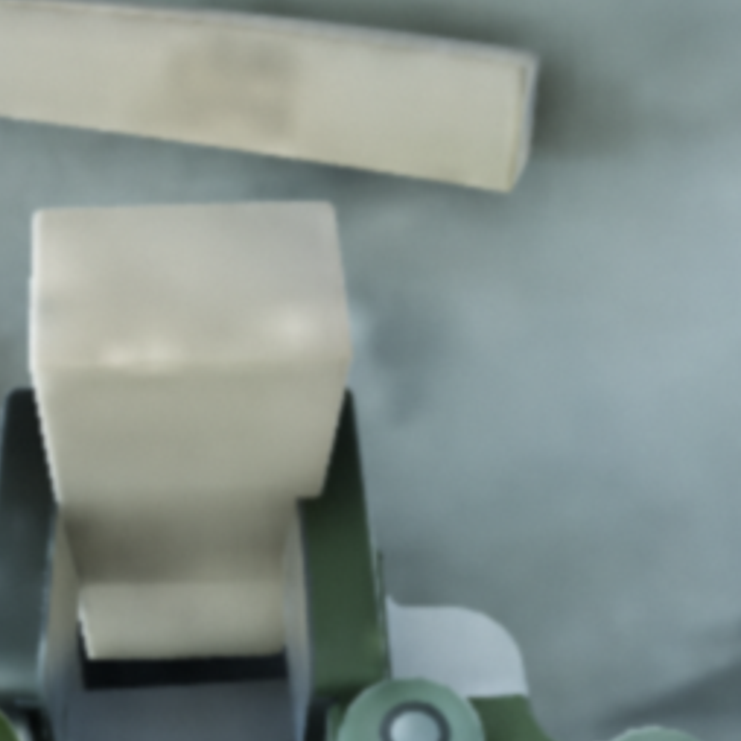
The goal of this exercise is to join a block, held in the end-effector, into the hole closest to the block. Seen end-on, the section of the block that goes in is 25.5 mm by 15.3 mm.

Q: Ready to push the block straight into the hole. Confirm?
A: Not yet. Tilt the block's back end 32° further from the camera, pivoting on its leading end. Twist it 2° anticlockwise, as seen from its back end. Then push it straight in.
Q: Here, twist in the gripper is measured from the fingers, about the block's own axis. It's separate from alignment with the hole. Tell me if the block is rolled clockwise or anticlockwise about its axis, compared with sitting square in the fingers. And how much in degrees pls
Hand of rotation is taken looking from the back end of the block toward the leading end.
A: 1° anticlockwise
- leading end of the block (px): (183, 603)
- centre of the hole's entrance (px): (187, 632)
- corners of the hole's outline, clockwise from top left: (73, 591), (294, 577), (312, 676), (68, 691)
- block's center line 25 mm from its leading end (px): (179, 530)
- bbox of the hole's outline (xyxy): [68, 577, 312, 691]
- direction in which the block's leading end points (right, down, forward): [0.06, 0.53, 0.85]
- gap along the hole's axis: 5 mm
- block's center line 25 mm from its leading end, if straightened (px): (174, 440)
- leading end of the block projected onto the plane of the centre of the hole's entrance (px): (185, 634)
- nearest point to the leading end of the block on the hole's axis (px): (185, 601)
